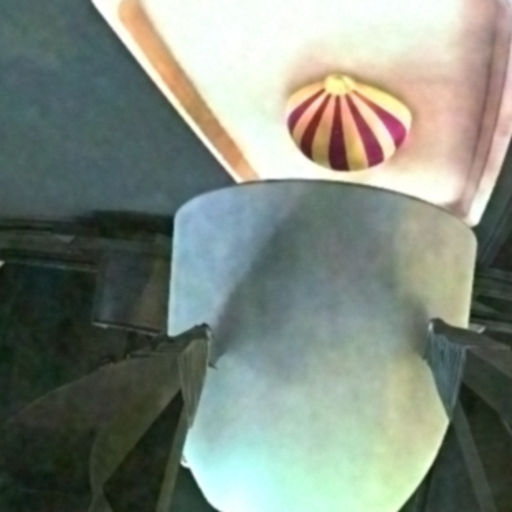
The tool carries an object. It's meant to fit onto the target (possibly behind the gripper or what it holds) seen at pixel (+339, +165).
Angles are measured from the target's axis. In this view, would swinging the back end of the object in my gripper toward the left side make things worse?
No

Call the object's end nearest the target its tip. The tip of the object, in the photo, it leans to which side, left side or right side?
left

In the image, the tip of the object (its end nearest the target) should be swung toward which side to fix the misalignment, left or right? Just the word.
right
